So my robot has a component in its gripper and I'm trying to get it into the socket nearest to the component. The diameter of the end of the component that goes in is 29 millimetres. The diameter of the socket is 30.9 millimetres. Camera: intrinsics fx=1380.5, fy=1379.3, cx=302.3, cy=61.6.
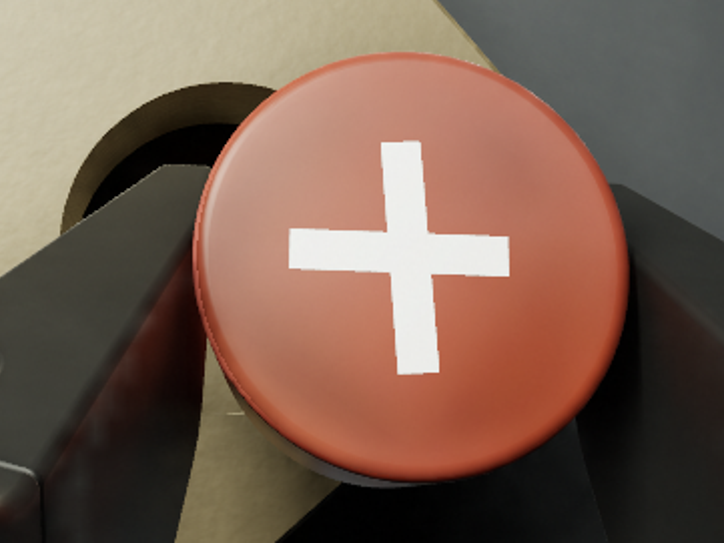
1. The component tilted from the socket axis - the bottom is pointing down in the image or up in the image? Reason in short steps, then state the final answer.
Bottom at (376, 317)
30 mm back along its center line: (418, 253)
If it were straight, that would be at (443, 288)
The difference has a component of 34.6 px up in the image
At about 15.12 px/mm, that's 34.6 / 15.12 = 2.3 mm
Its top leans asin(2.3 / 30) = 4° that way, so its bottom points down in the image
Answer: Down

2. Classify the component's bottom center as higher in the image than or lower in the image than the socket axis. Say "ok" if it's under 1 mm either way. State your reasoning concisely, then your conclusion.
Bottom at (376, 317), socket at (229, 243)
Gap along the axis ≈ 7.0 mm
Pushed straight in, it lands at (365, 322)
Its miss has a component of 77.9 px down in the image
Scale that way ≈ 10.91 px/mm
Offset = 77.9 / 10.91 = 7.1 mm
Answer: Lower

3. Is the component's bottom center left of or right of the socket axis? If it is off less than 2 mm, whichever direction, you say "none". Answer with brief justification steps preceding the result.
Bottom at (376, 317), socket at (229, 243)
Gap along the axis ≈ 7.0 mm
Pushed straight in, it lands at (365, 322)
Its miss has a component of 136.5 px right
Scale that way ≈ 10.78 px/mm
Offset = 136.5 / 10.78 = 12.7 mm
Answer: Right

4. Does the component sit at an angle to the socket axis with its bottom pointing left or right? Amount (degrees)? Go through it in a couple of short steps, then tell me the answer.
Bottom at (376, 317)
30 mm back along its center line: (418, 253)
If it were straight, that would be at (443, 288)
The difference has a component of 23.6 px left
At about 14.83 px/mm, that's 23.6 / 14.83 = 1.6 mm
Its top leans asin(1.6 / 30) = 3° that way, so its bottom points right
Answer: Right, 3 degrees

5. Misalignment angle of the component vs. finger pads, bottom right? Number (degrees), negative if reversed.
-1
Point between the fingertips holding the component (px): (367, 236)
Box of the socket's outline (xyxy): [59, 82, 394, 414]
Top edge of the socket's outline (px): (231, 80)
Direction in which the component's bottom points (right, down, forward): [-0.04, 0.32, 0.95]
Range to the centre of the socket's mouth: 12.9 cm
